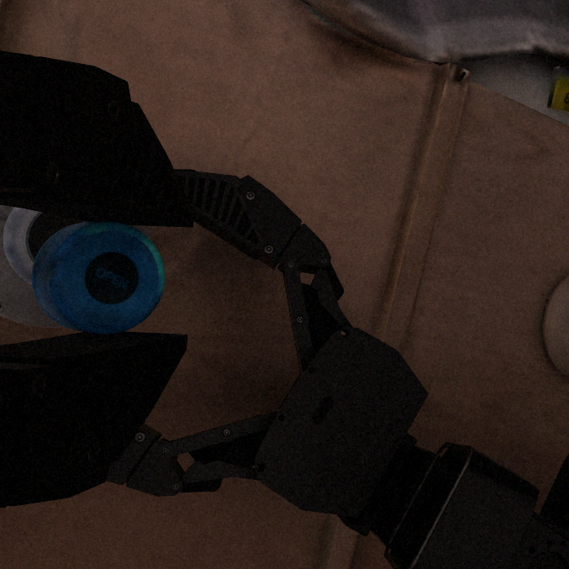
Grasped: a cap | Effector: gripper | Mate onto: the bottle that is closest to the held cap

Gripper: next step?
Tilt the cap's back end 11 deg left and 2 deg down in the image, pivoting on its leading end. Move the cap 4.0 mm left and 10.0 mm up in the image. Then guide it straight on.
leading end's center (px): (90, 276)
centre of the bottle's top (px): (70, 240)
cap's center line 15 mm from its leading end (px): (109, 277)
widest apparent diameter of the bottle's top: 94 px
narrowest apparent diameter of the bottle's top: 85 px
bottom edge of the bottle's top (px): (71, 283)
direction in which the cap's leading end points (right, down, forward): [-0.67, 0.00, 0.74]
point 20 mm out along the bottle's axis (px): (78, 242)

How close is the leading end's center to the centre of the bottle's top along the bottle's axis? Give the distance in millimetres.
Can't tell exactly from nearly end-on: roughly 0 to 15 mm. A side view would help.
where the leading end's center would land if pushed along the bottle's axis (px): (85, 274)
